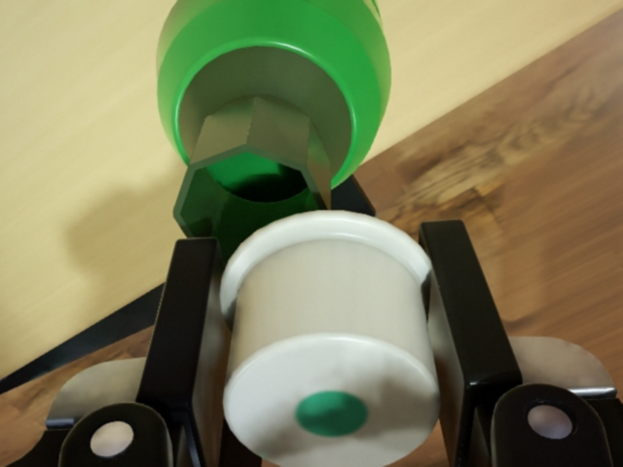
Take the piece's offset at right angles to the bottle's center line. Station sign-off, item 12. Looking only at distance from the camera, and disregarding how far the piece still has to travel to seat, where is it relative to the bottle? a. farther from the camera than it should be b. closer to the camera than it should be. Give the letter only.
a

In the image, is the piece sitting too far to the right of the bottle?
Yes

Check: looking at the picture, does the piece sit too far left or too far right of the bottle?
Too far right

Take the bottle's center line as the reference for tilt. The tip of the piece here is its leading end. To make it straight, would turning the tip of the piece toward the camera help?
No

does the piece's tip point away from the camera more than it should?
no

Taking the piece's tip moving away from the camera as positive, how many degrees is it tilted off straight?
-2°
